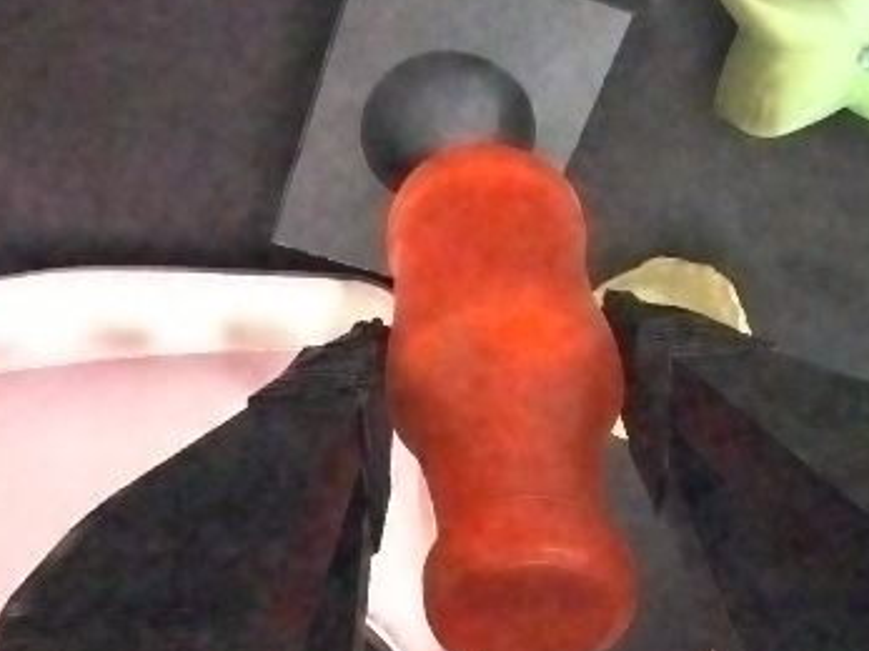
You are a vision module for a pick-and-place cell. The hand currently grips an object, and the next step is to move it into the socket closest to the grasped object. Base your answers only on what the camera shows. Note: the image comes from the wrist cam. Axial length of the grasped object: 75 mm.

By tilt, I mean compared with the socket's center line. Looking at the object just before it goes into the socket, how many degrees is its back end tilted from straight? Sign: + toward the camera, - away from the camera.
-4°

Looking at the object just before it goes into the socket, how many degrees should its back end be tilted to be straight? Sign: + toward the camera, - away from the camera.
+4°

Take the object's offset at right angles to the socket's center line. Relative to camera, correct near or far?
Near

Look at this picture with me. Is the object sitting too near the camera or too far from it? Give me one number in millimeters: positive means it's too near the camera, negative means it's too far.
-3.2 mm

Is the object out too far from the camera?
Yes

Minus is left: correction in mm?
-4.7 mm

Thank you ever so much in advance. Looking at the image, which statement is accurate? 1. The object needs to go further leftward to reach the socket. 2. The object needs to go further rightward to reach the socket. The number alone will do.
1
